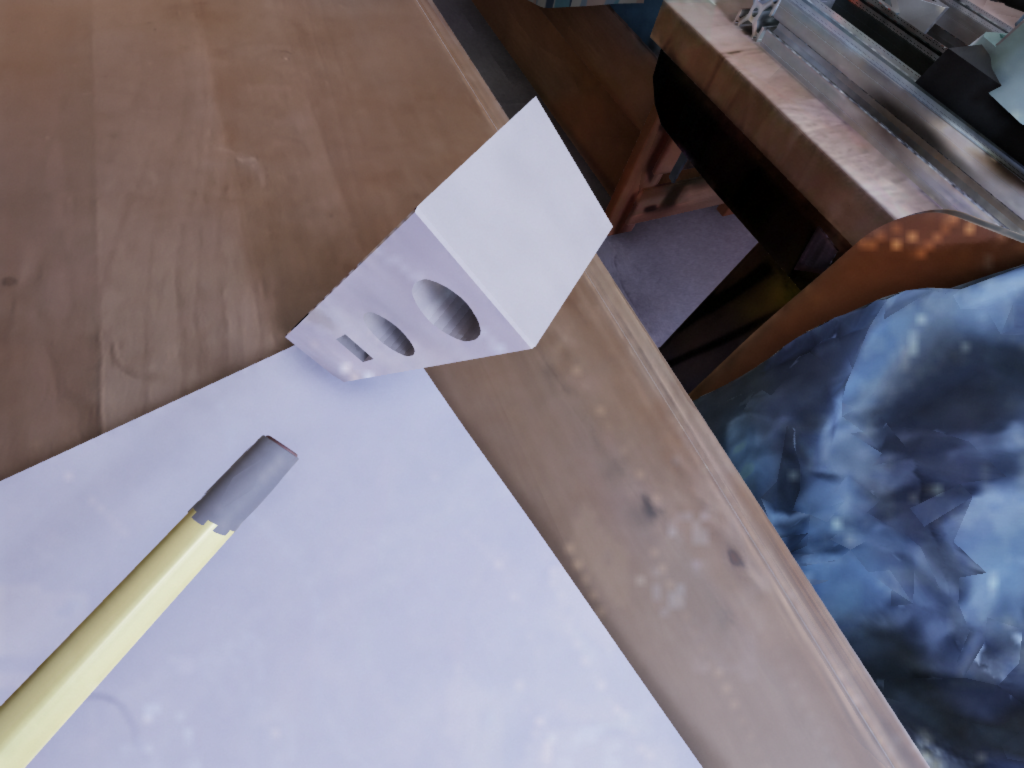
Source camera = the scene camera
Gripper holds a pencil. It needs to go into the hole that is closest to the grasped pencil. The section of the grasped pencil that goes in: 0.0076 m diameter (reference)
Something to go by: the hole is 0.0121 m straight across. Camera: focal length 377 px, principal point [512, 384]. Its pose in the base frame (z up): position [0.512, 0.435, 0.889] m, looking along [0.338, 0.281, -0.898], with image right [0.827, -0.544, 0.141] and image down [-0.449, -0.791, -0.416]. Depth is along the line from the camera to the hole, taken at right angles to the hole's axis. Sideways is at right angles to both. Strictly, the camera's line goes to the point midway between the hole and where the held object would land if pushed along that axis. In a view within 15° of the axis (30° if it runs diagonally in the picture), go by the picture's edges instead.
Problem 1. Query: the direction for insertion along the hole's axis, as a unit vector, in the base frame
[0.89, 0.45, 0.00]
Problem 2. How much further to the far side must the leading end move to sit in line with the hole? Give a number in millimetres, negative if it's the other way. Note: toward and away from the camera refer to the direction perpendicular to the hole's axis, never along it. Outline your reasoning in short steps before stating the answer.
Leading end at [283, 444], hole at [388, 335]
Gap along the axis ≈ 26.8 mm
Pushed straight in, it lands at [380, 337]
Its miss has a component of 6.8 px to the far side
Scale that way ≈ 1.68 px/mm
Offset = 6.8 / 1.68 = 4.0 mm
Answer: -4.0
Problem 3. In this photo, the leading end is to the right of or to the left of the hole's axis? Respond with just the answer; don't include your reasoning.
Left
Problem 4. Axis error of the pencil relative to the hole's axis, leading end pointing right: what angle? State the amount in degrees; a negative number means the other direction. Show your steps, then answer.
Leading end at [283, 444]
30 mm back along its center line: [121, 619]
If it were straight, that would be at [124, 620]
The difference has a component of 2.9 px left
At about 7.92 px/mm, that's 2.9 / 7.92 = 0.4 mm
Its tail end leans asin(0.4 / 30) = 1° that way, so its leading end points right
Answer: 1
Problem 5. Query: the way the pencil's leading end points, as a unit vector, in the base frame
[0.89, 0.45, -0.01]
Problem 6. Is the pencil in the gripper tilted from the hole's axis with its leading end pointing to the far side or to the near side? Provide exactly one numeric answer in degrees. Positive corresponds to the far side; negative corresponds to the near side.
0
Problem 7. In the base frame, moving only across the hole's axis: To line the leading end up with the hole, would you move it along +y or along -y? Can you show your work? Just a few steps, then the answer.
Move right ≈ 0.9 mm, along [0.40, -0.80, -0.45]
Move to the far side ≈ -4.0 mm, along [-0.20, 0.40, -0.89]
y: 0.9 × -0.8 + -4.0 × 0.4 = -2.3 mm
Answer: -y
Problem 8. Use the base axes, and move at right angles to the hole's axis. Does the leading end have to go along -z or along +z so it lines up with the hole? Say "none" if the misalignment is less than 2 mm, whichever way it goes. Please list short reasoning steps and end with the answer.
Move right ≈ 0.9 mm, along [0.40, -0.80, -0.45]
Move to the far side ≈ -4.0 mm, along [-0.20, 0.40, -0.89]
z: 0.9 × -0.45 + -4.0 × -0.89 = 3.2 mm
Answer: +z
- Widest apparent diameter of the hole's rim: 64 px
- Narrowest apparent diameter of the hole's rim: 21 px
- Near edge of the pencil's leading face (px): [283, 444]
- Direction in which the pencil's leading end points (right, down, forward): [0.50, -0.75, 0.44]
